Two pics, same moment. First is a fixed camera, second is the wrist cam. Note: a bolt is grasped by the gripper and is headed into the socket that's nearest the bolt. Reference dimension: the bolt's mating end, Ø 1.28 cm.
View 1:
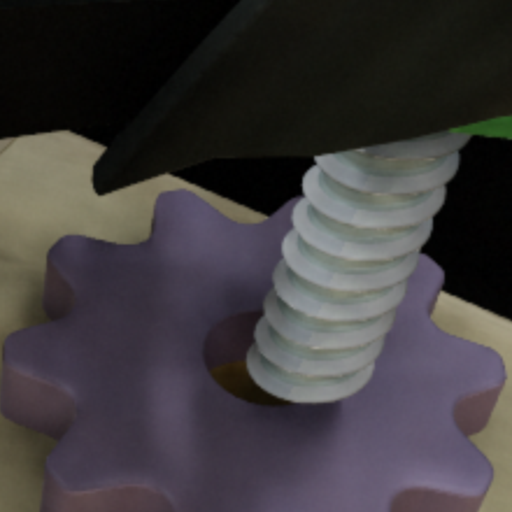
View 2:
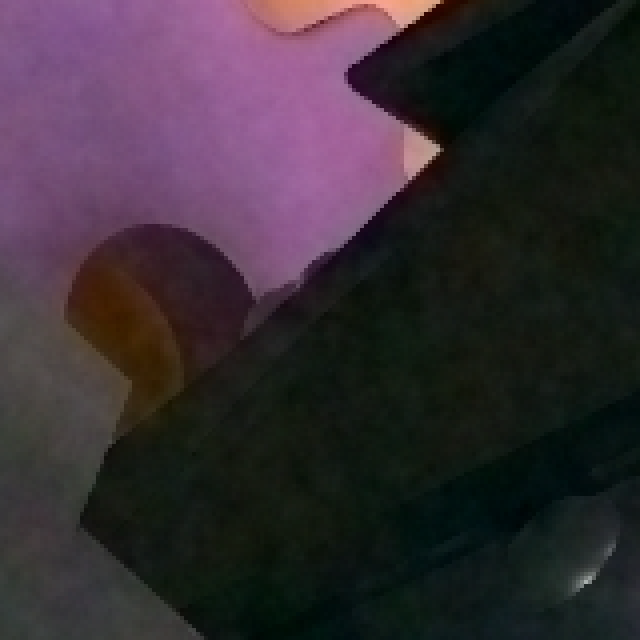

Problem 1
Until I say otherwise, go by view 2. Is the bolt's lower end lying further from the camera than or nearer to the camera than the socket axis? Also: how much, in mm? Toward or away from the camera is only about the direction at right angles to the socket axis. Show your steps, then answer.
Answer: View 2: leading end at (310, 380), socket at (169, 342)
View 1: leading end at (299, 373), socket at (266, 356)
Let g be the gap along the axis, d the offset away from view 2's camera, and s the offset downward in view 2
s ≈ 4.5 mm
In view 2 it looks 6.6 mm out along the axis: 0.59 g + 0.81 d - 0.01 s = 6.6
In view 1 it looks -0.9 mm out along the axis: 0.68 g - 0.17 d - 0.71 s = -0.9
Solving: g = 4.6 mm, d = 4.9 mm
=> 4.9 mm further
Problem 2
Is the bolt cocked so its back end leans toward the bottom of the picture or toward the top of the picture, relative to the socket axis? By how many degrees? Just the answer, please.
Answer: 0°
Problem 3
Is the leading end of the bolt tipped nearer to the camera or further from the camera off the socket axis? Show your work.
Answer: Leading end at (310, 380)
10 mm back along its center line: (427, 341)
If it were straight, that would be at (421, 343)
The difference has a component of 7.0 px further from the camera
At about 14.53 px/mm, that's 7.0 / 14.53 = 0.5 mm
Its back end leans asin(0.5 / 10) = 3° that way, so its leading end points nearer to the camera
=> Nearer
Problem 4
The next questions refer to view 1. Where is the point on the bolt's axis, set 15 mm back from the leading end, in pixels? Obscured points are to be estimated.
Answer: (336, 271)
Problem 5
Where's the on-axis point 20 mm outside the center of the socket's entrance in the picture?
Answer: (302, 218)
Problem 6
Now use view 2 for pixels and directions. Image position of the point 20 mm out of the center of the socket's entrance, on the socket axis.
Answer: (388, 263)
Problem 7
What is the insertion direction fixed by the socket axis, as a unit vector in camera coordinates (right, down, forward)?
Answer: [-0.66, 0.29, 0.70]
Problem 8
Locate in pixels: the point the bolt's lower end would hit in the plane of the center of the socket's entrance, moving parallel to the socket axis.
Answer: (261, 396)
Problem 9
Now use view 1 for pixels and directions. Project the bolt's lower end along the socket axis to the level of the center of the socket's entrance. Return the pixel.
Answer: (290, 402)
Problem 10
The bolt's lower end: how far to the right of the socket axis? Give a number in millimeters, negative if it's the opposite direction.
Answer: 3.7
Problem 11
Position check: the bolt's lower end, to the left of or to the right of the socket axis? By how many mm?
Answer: 3.7 mm right
